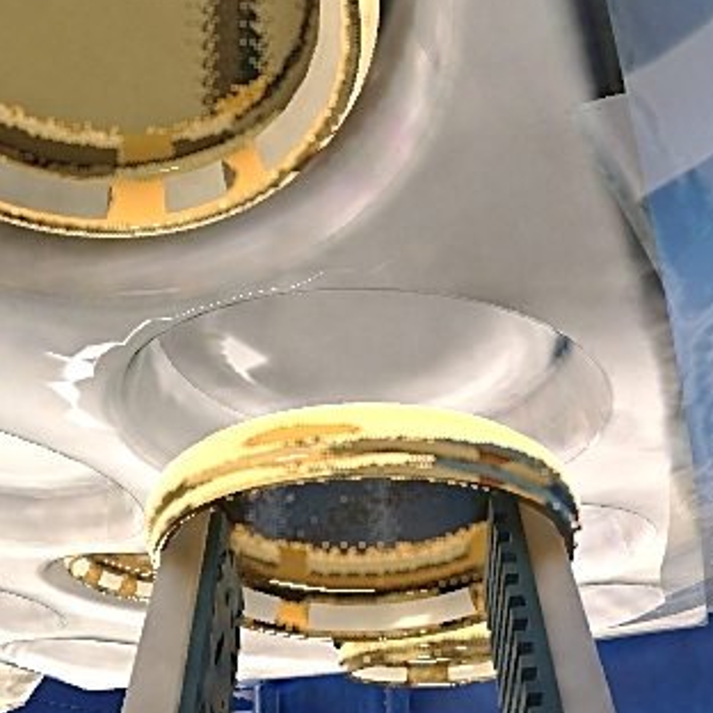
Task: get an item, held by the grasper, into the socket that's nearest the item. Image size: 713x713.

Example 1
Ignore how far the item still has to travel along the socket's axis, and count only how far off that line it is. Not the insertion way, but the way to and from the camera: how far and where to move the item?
4.0 mm farther from the camera
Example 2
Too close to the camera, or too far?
Too close.
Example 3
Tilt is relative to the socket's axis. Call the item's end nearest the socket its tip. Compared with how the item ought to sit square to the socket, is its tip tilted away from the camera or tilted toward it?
Away from the camera
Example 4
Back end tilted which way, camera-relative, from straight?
Toward the camera.
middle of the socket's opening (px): [364, 433]
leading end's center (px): [362, 514]
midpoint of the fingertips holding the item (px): [363, 554]
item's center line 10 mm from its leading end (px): [364, 571]
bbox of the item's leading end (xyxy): [154, 396, 569, 590]
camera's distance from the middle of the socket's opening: 14.5 cm
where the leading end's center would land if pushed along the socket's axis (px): [360, 422]
